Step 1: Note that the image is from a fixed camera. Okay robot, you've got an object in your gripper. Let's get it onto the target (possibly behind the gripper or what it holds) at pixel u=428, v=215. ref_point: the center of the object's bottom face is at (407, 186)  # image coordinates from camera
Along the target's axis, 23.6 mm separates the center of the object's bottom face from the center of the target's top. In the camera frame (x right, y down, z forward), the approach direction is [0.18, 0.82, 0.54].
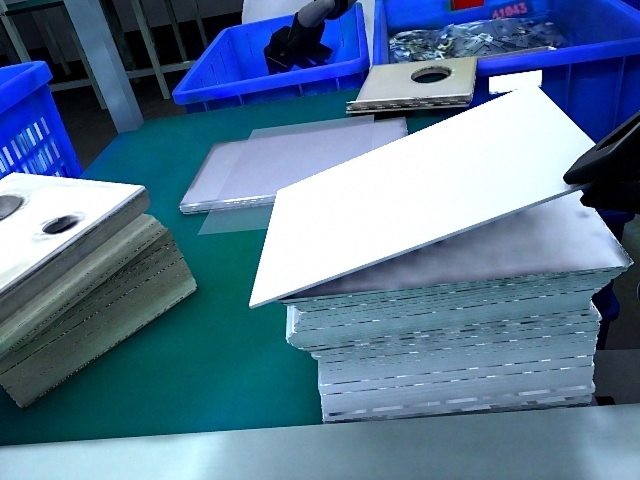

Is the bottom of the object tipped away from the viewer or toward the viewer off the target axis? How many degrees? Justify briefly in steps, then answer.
Bottom at (407, 186)
10 mm back along its center line: (399, 168)
If it were straight, that would be at (405, 167)
The difference has a component of 0.2 px away from the viewer
At about 0.98 px/mm, that's 0.2 / 0.98 = 0.2 mm
Its tail end leans asin(0.2 / 10) = 1° that way, so its bottom points toward the viewer
Answer: toward, 1°
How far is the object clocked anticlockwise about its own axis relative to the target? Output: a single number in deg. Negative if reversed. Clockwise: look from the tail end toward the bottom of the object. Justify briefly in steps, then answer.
Across its bottom, its midline runs from (266, 242) to (570, 121)
Matched to the target, that would run from (267, 240) to (572, 123)
So it's rolled about 1° anticlockwise
Answer: 1
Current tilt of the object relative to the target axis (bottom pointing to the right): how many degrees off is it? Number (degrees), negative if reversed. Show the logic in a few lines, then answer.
Bottom at (407, 186)
10 mm back along its center line: (399, 168)
If it were straight, that would be at (405, 167)
The difference has a component of 5.9 px to the left
At about 2.16 px/mm, that's 5.9 / 2.16 = 2.7 mm
Its tail end leans asin(2.7 / 10) = 16° that way, so its bottom points to the right
Answer: 16
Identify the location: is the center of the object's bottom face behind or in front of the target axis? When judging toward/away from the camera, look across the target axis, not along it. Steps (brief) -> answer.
Bottom at (407, 186), target at (428, 215)
Gap along the axis ≈ 23.6 mm
Pushed straight on, it lands at (411, 227)
Its miss has a component of 10.2 px toward the viewer
Scale that way ≈ 1.06 px/mm
Offset = 10.2 / 1.06 = 9.6 mm
Answer: in front
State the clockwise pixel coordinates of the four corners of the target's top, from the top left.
(292, 183), (553, 148), (634, 265), (266, 302)
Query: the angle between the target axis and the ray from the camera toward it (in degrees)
58°
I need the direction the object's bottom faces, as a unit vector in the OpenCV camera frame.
[0.43, 0.78, 0.46]
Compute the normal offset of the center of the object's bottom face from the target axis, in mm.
13.1 mm
